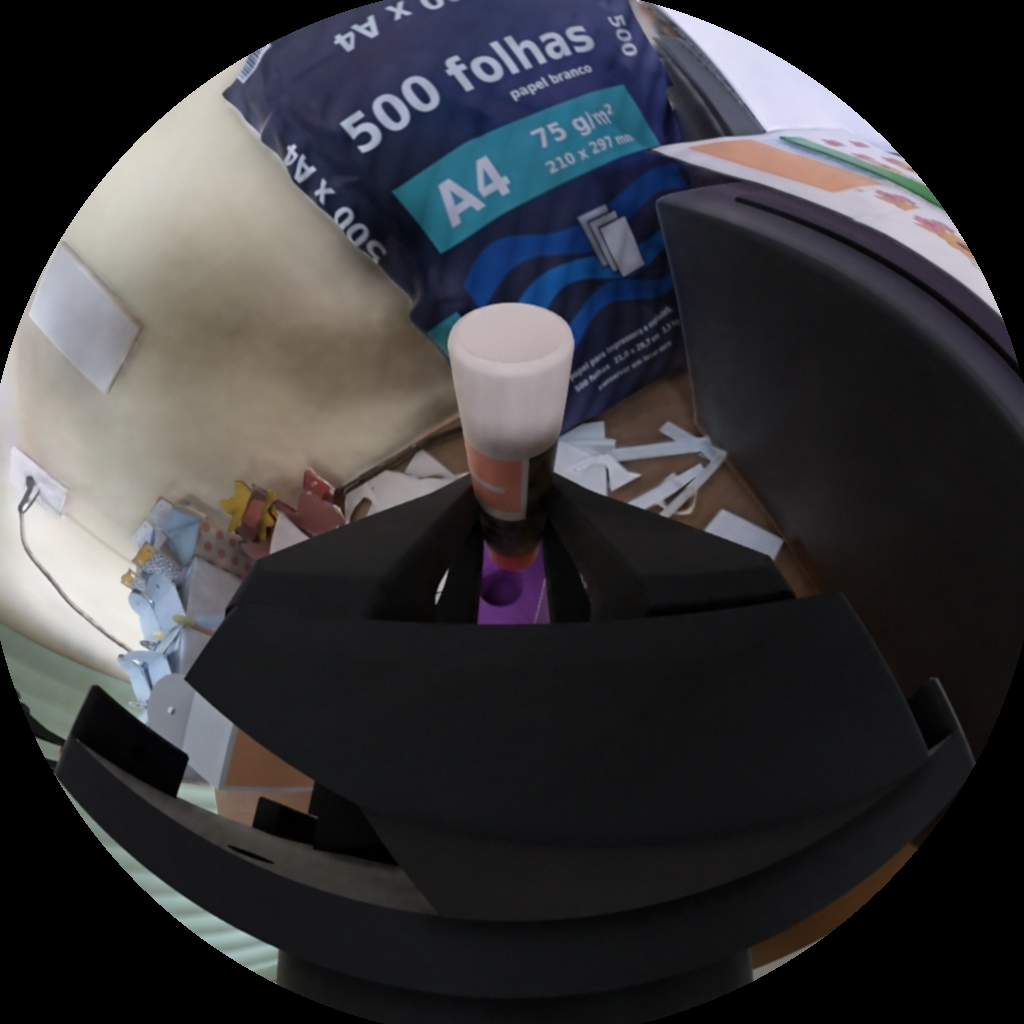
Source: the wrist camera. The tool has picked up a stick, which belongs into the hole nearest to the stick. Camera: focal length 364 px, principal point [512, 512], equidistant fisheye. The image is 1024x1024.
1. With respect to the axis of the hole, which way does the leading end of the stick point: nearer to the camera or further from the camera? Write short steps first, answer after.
Leading end at [513, 547]
50 mm back along its center line: [512, 458]
If it were straight, that would be at [509, 445]
The difference has a component of 13.5 px nearer to the camera
At about 3.52 px/mm, that's 13.5 / 3.52 = 3.8 mm
Its rear end leans asin(3.8 / 50) = 4° that way, so its leading end points further from the camera
Answer: Further
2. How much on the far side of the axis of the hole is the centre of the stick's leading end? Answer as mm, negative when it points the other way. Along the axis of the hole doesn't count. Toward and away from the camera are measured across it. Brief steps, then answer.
Leading end at [513, 547], hole at [500, 584]
Gap along the axis ≈ 28.2 mm
Pushed straight in, it lands at [514, 578]
Its miss has a component of 4.1 px further from the camera
Scale that way ≈ 2.32 px/mm
Offset = 4.1 / 2.32 = 1.8 mm
Answer: 1.8
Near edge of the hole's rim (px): [502, 606]
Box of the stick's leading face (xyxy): [487, 525, 538, 572]
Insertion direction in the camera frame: [0.02, 0.53, 0.85]
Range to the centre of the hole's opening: 14.6 cm
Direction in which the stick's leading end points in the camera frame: [0.01, 0.46, 0.89]
